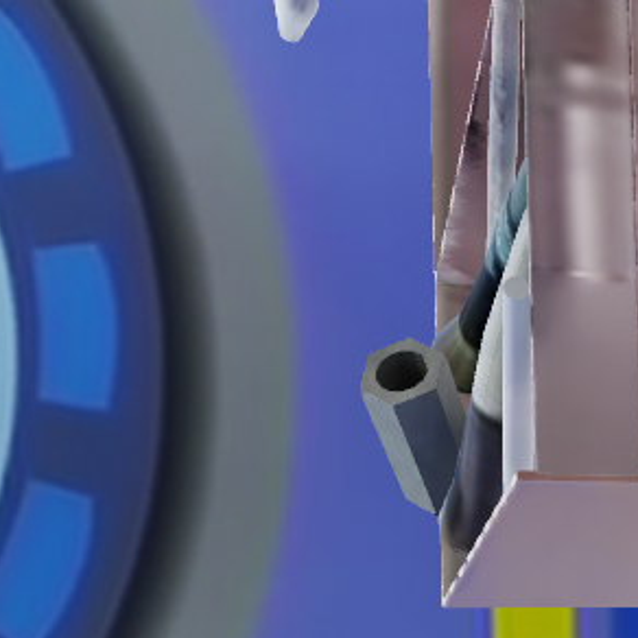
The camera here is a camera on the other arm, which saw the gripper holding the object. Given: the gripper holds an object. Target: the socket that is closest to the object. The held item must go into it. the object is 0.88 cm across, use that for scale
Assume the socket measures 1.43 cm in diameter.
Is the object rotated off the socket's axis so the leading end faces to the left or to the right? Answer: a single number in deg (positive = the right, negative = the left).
-28

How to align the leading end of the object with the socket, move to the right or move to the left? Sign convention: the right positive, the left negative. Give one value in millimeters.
-3.0
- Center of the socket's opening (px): (401, 370)
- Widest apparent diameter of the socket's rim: 54 px
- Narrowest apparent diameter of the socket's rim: 39 px
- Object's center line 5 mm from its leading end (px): (293, 13)
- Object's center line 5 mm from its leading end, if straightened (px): (281, 14)
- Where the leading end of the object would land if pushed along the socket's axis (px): (410, 362)
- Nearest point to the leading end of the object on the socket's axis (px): (277, 45)
